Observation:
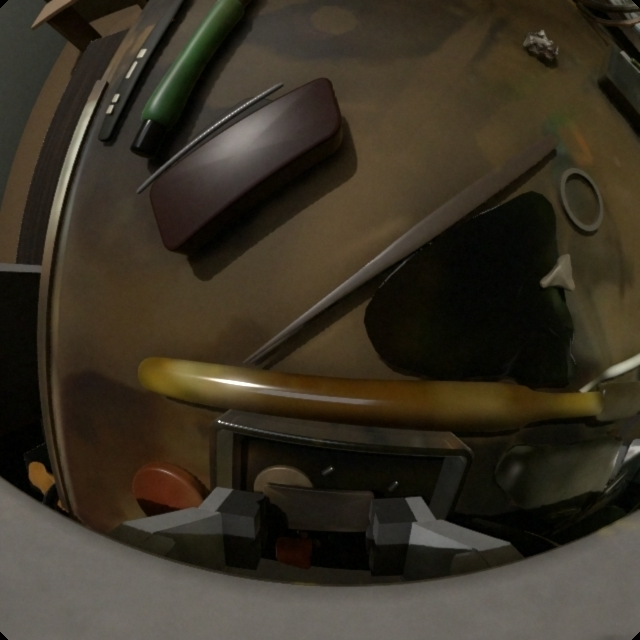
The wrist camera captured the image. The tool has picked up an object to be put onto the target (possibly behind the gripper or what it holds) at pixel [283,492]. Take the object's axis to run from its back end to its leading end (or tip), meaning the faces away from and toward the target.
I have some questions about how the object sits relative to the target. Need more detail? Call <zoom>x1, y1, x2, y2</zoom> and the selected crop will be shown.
<zoom>200, 400, 420, 620</zoom>
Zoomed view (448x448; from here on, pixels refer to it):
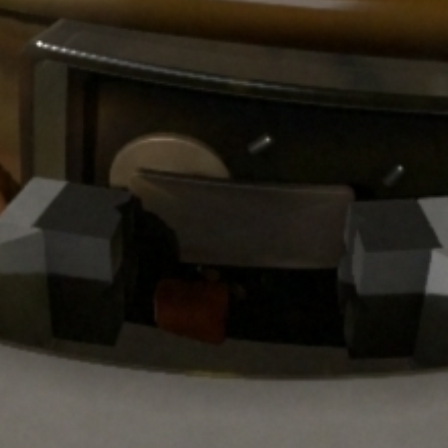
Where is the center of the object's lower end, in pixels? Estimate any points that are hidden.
[240, 218]
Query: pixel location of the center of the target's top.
[170, 189]
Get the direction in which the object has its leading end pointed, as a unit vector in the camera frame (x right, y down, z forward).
[0.03, -0.07, 1.00]
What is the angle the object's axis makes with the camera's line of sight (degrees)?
39
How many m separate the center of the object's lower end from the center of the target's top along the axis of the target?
0.0096 m
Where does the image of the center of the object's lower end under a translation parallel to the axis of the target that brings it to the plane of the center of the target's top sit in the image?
[244, 180]
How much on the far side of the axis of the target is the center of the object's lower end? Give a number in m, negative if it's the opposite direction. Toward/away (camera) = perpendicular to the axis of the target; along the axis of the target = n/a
-0.0044
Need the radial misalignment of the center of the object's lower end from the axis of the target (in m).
0.0119
